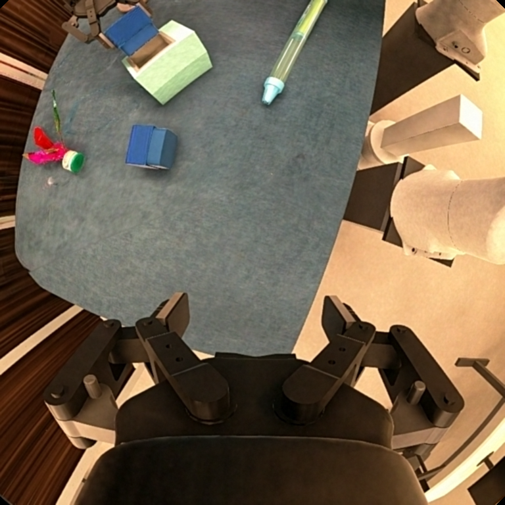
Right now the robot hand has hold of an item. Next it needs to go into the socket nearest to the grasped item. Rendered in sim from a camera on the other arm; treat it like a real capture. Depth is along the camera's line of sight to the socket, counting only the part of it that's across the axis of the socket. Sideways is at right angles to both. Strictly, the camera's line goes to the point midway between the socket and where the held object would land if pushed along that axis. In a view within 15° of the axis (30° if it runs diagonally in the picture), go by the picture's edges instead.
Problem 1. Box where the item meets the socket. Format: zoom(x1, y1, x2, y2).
zoom(100, 10, 200, 110)
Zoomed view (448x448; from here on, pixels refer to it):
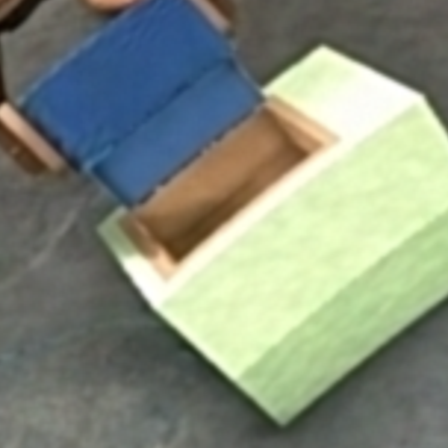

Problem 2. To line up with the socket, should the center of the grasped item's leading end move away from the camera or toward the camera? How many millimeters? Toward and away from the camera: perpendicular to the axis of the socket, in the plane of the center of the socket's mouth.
Can't tell exactly from this view: probably between 13 mm toward and 1 mm toward. A closer look or another angle would help.

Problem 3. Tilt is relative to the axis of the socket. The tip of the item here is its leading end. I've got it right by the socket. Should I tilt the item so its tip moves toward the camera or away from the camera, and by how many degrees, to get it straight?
Tip away from the camera, 21.4°

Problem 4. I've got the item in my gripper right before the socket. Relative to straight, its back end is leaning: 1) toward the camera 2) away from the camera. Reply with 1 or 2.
2

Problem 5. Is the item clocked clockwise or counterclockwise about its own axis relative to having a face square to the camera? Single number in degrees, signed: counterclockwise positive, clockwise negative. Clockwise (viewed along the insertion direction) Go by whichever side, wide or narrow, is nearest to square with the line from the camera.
3.0

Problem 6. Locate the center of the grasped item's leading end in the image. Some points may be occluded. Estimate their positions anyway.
[193, 154]

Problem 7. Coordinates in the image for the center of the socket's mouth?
[220, 180]

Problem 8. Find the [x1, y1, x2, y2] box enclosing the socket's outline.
[129, 104, 325, 268]

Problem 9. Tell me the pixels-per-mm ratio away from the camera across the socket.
1.0

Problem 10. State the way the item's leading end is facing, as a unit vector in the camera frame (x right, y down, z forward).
[0.44, 0.36, 0.82]

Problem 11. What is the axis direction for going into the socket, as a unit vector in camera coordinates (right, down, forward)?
[0.26, 0.06, 0.96]

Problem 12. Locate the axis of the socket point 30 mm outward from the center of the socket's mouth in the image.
[174, 129]

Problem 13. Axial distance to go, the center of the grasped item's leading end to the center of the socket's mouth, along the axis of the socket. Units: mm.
15 mm

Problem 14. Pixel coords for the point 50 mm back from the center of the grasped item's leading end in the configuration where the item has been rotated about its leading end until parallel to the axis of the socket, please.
[112, 68]

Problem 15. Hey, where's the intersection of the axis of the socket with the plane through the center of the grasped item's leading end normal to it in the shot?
[197, 155]

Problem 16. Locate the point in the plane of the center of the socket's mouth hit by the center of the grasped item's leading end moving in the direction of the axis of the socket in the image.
[216, 179]
